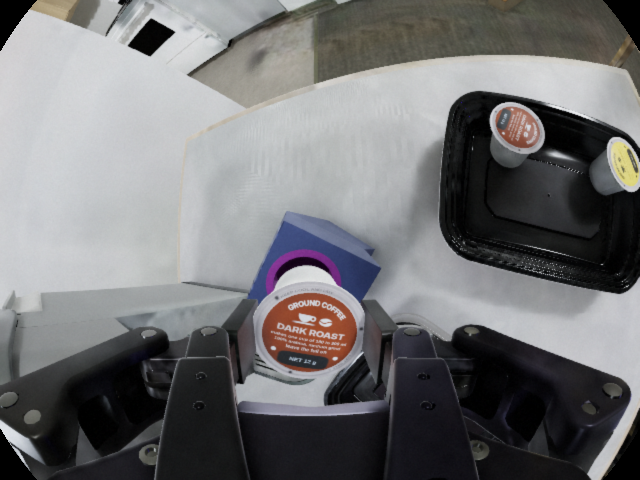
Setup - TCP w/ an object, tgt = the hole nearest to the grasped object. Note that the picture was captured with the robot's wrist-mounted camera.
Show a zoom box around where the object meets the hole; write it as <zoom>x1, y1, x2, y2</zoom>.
<zoom>230, 210, 430, 410</zoom>
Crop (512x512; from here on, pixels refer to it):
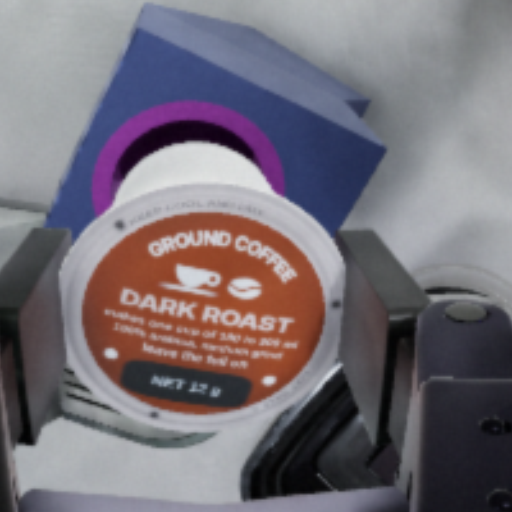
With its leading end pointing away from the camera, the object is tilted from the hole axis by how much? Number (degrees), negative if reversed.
3
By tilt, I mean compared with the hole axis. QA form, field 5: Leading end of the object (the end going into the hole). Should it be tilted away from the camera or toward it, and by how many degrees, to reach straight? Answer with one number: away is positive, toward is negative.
-3°
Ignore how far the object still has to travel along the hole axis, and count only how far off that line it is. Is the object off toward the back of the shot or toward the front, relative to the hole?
Toward the front
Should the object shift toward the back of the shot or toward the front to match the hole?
Toward the back
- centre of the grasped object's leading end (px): (194, 217)
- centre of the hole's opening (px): (188, 194)
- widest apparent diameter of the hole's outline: 155 px
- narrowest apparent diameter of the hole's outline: 141 px
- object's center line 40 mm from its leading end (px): (203, 308)
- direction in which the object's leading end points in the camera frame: [-0.09, -0.19, 0.98]
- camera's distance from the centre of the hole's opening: 17.8 cm
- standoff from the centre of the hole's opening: 27 mm
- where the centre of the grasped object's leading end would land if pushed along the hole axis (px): (190, 173)
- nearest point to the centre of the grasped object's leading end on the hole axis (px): (192, 241)
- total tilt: 3°
